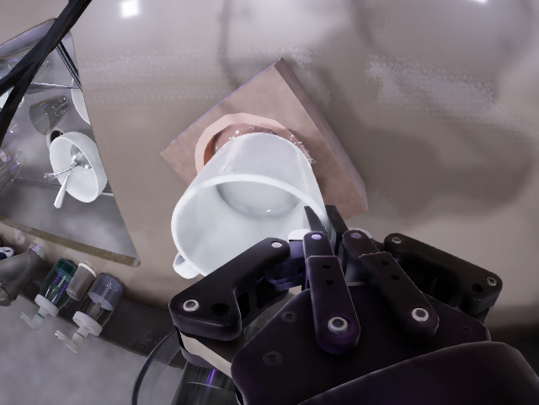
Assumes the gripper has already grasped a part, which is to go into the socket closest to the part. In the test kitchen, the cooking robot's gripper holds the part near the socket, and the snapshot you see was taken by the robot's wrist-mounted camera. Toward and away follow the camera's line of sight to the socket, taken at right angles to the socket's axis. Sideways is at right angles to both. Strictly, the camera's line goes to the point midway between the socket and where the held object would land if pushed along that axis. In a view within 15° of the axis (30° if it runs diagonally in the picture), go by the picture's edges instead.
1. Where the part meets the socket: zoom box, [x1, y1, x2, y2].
[150, 80, 350, 280]
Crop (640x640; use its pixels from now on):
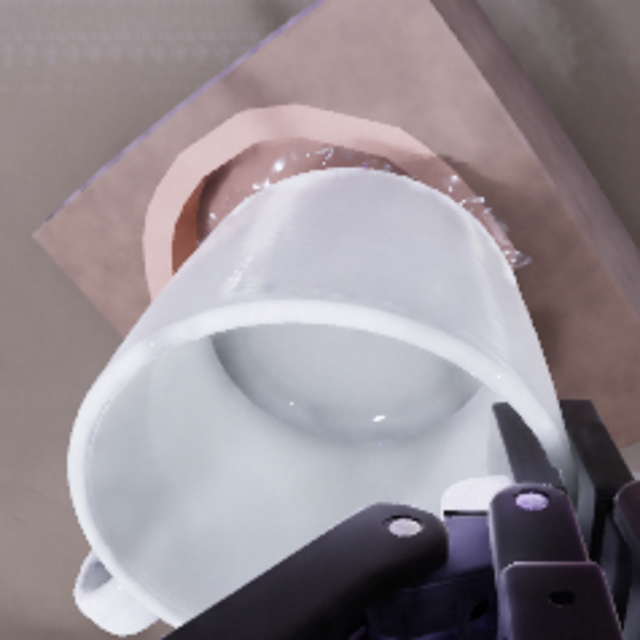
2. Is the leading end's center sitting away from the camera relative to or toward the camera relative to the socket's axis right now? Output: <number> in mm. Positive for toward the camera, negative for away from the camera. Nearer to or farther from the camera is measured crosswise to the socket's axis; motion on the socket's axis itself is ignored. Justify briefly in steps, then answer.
Leading end at (358, 307), socket at (320, 292)
Gap along the axis ≈ 13.8 mm
Pushed straight in, it lands at (369, 277)
Its miss has a component of 32.4 px toward the camera
Scale that way ≈ 3.39 px/mm
Offset = 32.4 / 3.39 = 9.6 mm
Final answer: 9.6
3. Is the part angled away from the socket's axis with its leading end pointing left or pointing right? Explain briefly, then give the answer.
Leading end at (358, 307)
50 mm back along its center line: (334, 451)
If it were straight, that would be at (303, 449)
The difference has a component of 28.1 px right
At about 5.34 px/mm, that's 28.1 / 5.34 = 5.3 mm
Its rear end leans asin(5.3 / 50) = 6° that way, so its leading end points left
Final answer: Left
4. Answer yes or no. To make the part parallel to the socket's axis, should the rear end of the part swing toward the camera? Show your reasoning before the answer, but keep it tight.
Leading end at (358, 307)
50 mm back along its center line: (334, 451)
If it were straight, that would be at (303, 449)
The difference has a component of 8.9 px toward the camera
At about 3.86 px/mm, that's 8.9 / 3.86 = 2.3 mm
Its rear end leans asin(2.3 / 50) = 3° that way, so its leading end points away from the camera
Final answer: No
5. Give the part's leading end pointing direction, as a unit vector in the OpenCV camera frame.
[0.07, -0.61, 0.79]
